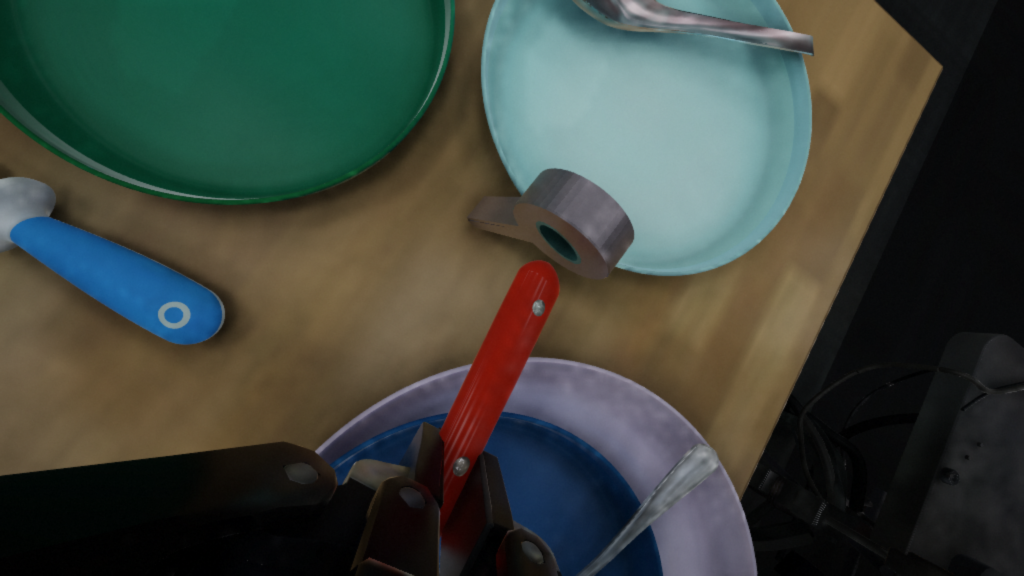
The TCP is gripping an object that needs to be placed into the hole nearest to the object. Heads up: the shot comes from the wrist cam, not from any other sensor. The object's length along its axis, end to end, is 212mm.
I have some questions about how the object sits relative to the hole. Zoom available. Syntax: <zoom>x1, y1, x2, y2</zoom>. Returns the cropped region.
<zoom>340, 190, 620, 470</zoom>
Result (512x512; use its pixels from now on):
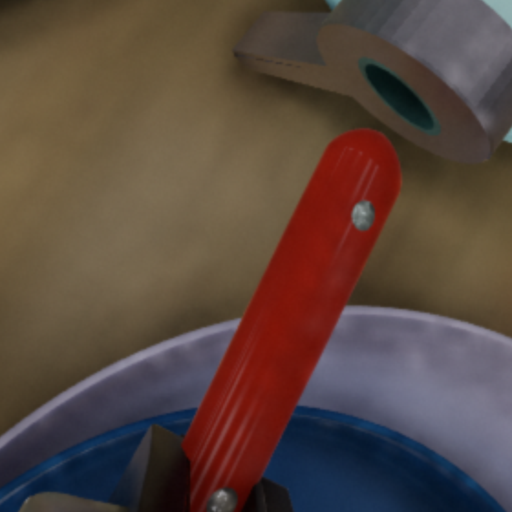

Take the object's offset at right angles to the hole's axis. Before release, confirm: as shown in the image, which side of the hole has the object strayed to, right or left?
Right

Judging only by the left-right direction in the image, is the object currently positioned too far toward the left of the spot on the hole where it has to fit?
No

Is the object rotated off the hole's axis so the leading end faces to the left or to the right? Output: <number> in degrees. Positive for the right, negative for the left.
-10

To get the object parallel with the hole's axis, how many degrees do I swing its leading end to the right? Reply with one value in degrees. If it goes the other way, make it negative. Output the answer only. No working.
10

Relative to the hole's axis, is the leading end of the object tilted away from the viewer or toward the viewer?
away

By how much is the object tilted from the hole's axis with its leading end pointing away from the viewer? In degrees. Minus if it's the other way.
7
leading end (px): (381, 134)
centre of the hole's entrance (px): (399, 98)
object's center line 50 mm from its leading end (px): (253, 385)
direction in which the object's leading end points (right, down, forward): [0.45, -0.85, 0.28]
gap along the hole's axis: 7.9 mm
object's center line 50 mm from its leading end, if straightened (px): (212, 354)
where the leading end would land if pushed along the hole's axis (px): (406, 101)
